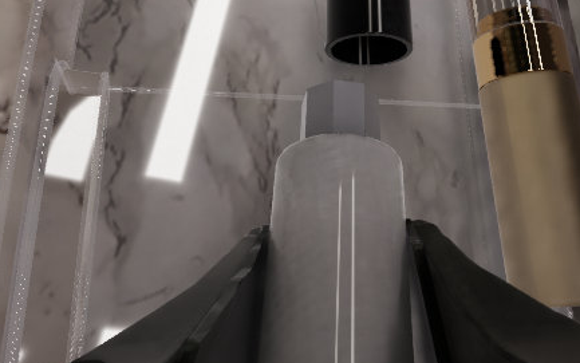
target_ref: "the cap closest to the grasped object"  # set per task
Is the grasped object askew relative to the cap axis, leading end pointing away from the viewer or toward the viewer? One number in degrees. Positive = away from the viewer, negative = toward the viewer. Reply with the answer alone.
+15

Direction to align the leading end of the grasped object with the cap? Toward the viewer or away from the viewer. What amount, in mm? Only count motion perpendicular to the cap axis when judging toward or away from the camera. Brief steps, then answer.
Leading end at (340, 100), cap at (369, 51)
Gap along the axis ≈ 17.5 mm
Pushed straight in, it lands at (340, 46)
Its miss has a component of 5.4 px toward the viewer
Scale that way ≈ 1.23 px/mm
Offset = 5.4 / 1.23 = 4.4 mm
So: 4.4 mm away

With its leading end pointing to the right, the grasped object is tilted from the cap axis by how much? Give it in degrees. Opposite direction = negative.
0

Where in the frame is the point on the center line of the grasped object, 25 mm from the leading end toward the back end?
(339, 180)

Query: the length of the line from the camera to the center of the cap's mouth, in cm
16.9 cm

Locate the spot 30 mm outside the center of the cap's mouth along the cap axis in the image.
(371, 145)
